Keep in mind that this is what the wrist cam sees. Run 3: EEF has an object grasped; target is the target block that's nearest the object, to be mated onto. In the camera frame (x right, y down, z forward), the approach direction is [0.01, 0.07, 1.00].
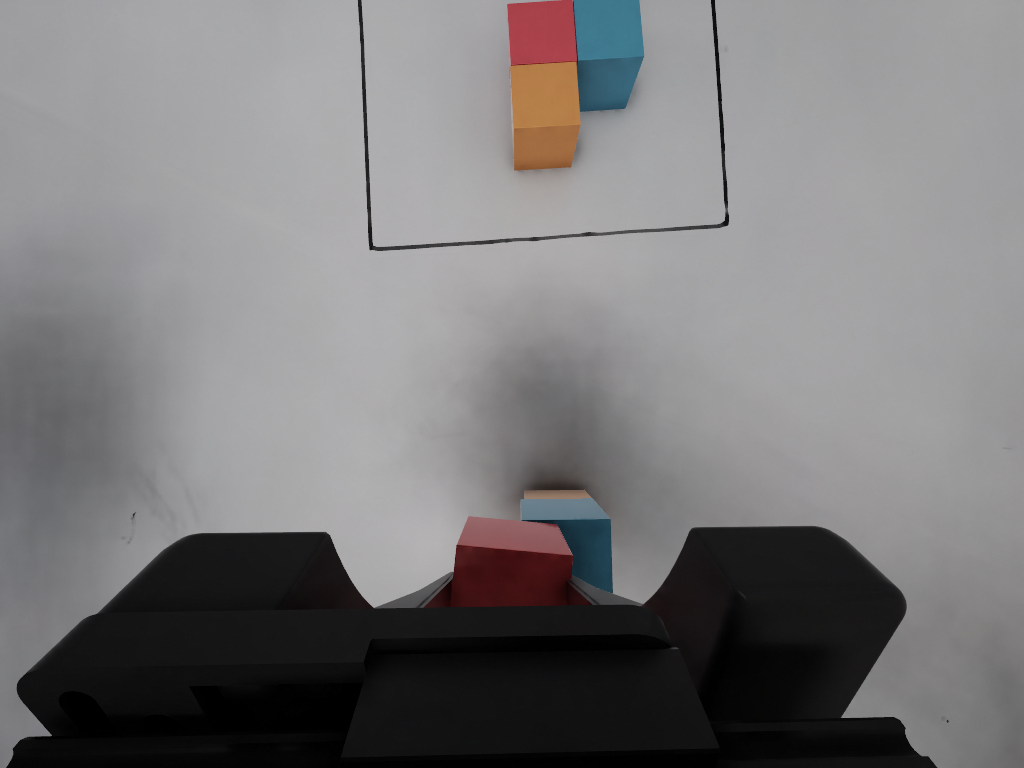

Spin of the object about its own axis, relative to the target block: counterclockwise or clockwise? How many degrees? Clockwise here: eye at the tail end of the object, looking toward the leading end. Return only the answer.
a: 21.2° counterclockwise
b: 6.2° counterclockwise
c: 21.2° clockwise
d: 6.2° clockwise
d
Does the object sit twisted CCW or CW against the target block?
It sits twisted 6.2° CW.
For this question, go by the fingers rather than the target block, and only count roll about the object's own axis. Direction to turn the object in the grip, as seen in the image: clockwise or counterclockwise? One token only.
counterclockwise
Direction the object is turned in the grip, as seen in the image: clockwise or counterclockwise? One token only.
clockwise
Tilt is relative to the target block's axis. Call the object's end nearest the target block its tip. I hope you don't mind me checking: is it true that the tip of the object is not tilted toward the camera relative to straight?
Yes
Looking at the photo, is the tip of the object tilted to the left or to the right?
To the left.
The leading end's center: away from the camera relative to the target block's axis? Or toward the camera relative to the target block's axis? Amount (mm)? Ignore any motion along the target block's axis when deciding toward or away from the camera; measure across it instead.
3.5 mm toward
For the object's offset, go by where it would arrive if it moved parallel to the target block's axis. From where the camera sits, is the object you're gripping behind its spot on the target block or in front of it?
In front
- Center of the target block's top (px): [567, 565]
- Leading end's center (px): [508, 566]
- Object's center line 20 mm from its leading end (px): [508, 586]
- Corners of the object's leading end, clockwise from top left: [468, 515], [557, 524], [549, 618], [458, 610]
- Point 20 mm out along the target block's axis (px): [573, 586]
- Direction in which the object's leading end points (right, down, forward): [-0.02, 0.10, 0.99]
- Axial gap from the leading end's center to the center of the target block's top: 1.8 mm
